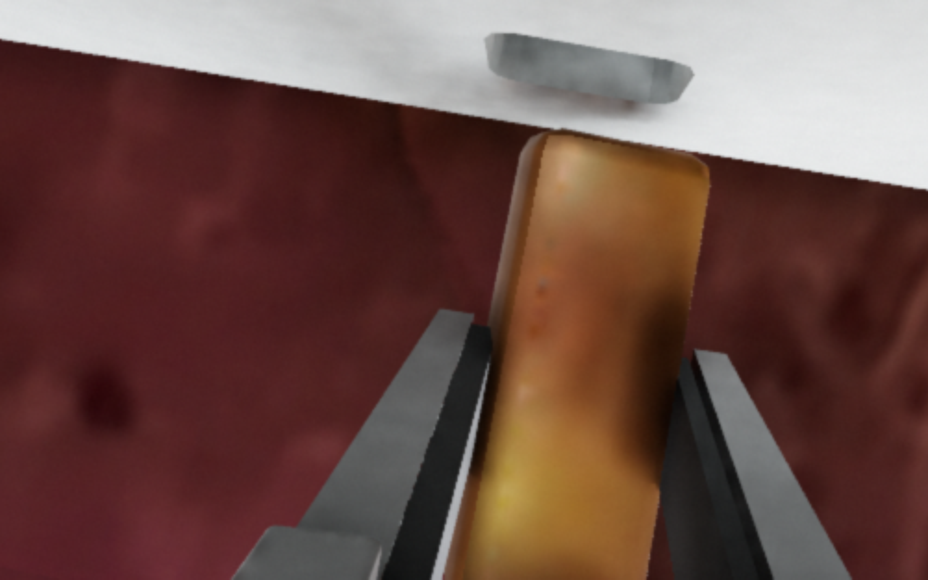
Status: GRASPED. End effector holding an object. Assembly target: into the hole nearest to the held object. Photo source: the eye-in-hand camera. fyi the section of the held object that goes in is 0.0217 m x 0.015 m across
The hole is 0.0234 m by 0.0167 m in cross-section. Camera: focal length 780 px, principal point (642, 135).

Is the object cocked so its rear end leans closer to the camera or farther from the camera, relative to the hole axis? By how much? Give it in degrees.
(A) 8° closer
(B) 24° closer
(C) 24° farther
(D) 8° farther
D

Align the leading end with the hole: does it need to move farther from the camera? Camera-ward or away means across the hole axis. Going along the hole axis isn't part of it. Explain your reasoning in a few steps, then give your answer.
Leading end at (618, 143), hole at (587, 71)
Gap along the axis ≈ 6.5 mm
Pushed straight in, it lands at (625, 93)
Its miss has a component of 15.5 px farther from the camera
Scale that way ≈ 2.6 px/mm
Offset = 15.5 / 2.6 = 6.0 mm
Final answer: No

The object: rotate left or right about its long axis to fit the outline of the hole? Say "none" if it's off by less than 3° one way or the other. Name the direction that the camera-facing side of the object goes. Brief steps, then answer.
Across its leading end, its midline runs from (536, 126) to (695, 159)
Matched to the hole, that would run from (534, 128) to (699, 158)
So it's rolled about 11° right
Final answer: Left

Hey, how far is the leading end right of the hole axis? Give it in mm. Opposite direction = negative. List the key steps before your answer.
Leading end at (618, 143), hole at (587, 71)
Gap along the axis ≈ 6.5 mm
Pushed straight in, it lands at (625, 93)
Its miss has a component of 40.7 px right
Scale that way ≈ 8.36 px/mm
Offset = 40.7 / 8.36 = 4.9 mm
Final answer: 4.9

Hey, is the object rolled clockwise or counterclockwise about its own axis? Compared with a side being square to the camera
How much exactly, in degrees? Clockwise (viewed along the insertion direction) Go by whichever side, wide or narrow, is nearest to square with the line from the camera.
Clockwise, 15°

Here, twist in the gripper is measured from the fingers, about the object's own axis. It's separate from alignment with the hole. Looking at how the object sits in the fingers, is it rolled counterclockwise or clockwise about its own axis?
Clockwise
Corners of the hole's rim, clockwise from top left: (482, 27), (700, 65), (673, 107), (490, 76)
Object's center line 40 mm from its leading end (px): (558, 483)
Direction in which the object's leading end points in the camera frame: [0.17, -0.98, 0.12]
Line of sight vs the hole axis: 71°
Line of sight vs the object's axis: 84°
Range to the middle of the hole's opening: 9.1 cm
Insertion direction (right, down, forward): [0.13, -0.96, 0.25]
